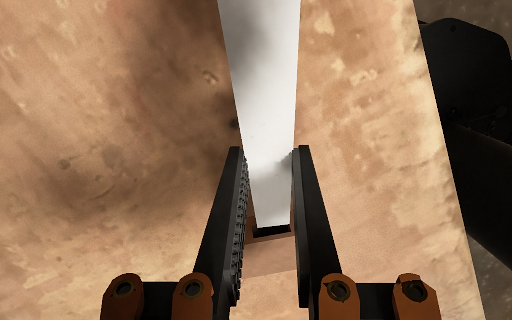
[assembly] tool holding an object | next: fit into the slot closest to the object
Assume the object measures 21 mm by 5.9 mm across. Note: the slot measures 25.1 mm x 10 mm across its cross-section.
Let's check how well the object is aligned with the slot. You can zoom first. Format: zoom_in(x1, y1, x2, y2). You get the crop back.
zoom_in(200, 80, 360, 240)
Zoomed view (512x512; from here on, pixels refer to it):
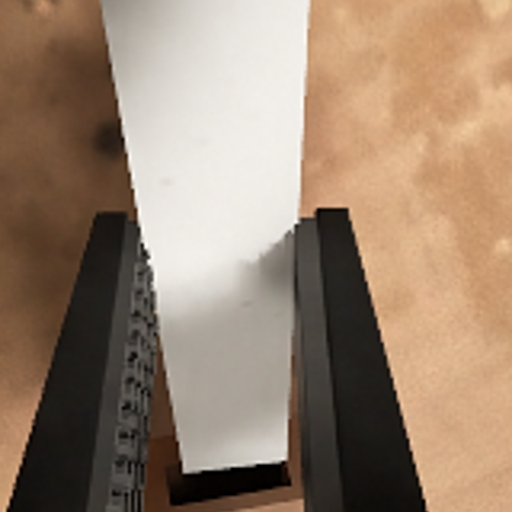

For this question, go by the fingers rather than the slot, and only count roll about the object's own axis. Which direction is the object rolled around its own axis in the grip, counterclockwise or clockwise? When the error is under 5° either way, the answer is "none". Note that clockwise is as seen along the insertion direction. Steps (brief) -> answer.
Across its leading end, its midline runs from x=182, y=459 to x=284, y=447
Square in the fingers, that would run from x=182, y=453 to x=284, y=453
So it's rolled about 7° counterclockwise
=> counterclockwise

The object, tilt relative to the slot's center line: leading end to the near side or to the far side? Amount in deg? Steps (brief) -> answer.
Leading end at x=233, y=453
50 mm back along its center line: x=226, y=342
If it were straight, that would be at x=218, y=286
The difference has a component of 51.3 px to the near side
At about 4.39 px/mm, that's 51.3 / 4.39 = 11.7 mm
Its back end leans asin(11.7 / 50) = 14° that way, so its leading end points to the far side
=> 14° to the far side

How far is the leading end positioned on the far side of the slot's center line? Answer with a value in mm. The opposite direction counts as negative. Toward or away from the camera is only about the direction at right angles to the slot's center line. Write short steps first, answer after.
Leading end at x=233, y=453, slot at x=227, y=475
Gap along the axis ≈ 3.9 mm
Pushed straight in, it lands at x=234, y=464
Its miss has a component of 11.2 px to the far side
Scale that way ≈ 4.09 px/mm
Offset = 11.2 / 4.09 = 2.7 mm
=> 2.7

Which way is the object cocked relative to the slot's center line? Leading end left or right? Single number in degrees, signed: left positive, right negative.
0

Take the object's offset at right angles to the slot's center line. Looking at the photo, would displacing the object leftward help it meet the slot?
Yes

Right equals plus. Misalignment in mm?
1.7 mm

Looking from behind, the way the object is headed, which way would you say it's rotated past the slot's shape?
Clockwise.

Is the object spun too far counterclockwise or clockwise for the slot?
Clockwise

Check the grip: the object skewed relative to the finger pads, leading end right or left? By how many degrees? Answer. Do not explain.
1° left

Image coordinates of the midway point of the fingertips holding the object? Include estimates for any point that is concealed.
x=223, y=282

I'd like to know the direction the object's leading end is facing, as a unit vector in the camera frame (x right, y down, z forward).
[0.07, 0.52, 0.85]

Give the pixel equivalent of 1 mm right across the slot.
4.9
